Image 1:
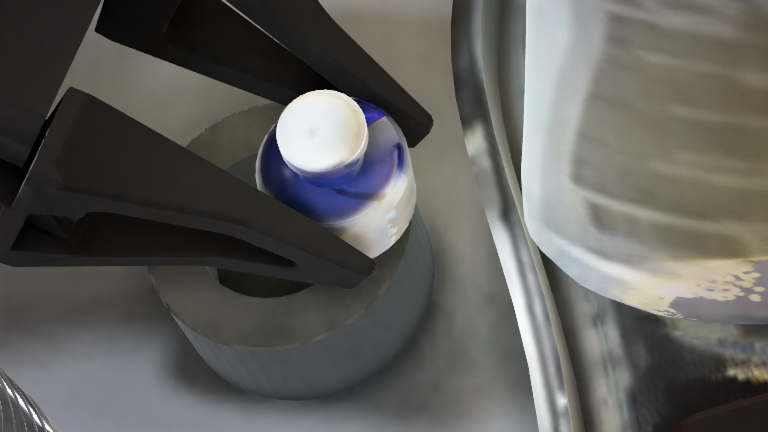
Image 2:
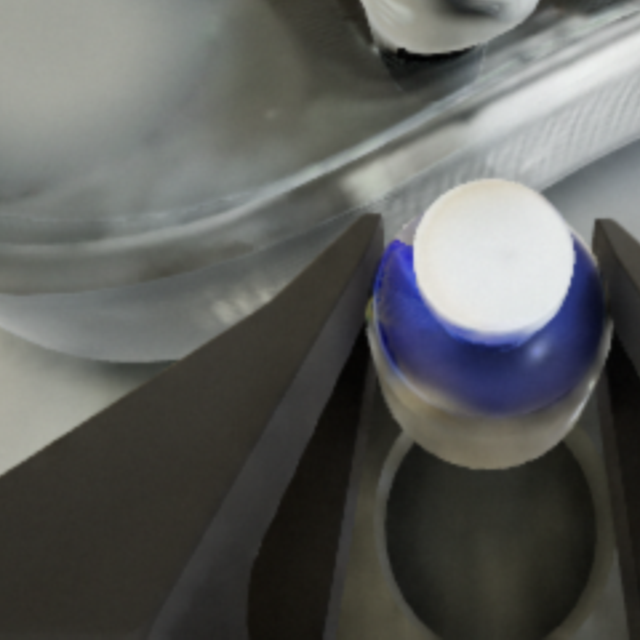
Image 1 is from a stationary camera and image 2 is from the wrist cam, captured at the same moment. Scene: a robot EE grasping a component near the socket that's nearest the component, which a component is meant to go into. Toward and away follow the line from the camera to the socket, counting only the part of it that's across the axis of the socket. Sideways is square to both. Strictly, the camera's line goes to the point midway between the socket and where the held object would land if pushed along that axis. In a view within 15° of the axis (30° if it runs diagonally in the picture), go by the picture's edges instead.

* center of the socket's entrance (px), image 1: (275, 221)
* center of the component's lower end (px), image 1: (341, 197)
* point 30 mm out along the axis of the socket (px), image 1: (243, 163)
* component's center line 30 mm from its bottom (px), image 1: (321, 138)
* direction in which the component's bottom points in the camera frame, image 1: [0.12, 0.39, 0.91]
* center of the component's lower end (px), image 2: (486, 347)
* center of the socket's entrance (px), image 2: (495, 511)
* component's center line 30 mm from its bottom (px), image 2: (496, 262)
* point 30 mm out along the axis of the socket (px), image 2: (505, 493)
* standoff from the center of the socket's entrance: 0.0196 m
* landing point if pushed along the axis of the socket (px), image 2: (482, 376)
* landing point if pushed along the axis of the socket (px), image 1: (359, 234)
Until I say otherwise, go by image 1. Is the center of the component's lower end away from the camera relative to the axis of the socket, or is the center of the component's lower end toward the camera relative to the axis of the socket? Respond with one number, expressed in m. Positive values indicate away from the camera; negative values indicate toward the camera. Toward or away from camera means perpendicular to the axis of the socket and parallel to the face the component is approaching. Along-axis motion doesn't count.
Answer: -0.0125
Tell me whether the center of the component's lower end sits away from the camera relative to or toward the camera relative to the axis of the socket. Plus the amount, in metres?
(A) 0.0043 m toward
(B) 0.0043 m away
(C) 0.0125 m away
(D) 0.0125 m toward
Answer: D
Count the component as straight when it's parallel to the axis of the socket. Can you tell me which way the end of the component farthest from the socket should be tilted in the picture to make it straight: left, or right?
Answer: Left
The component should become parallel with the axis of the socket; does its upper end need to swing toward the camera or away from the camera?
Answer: away
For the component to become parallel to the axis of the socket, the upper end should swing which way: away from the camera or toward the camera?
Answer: away
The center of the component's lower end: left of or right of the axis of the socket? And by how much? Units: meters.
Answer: right, 0.0154 m
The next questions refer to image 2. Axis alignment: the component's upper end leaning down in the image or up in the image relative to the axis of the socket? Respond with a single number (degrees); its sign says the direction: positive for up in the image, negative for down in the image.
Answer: 4
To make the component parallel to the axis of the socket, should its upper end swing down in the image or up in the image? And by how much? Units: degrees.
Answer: down, 4°
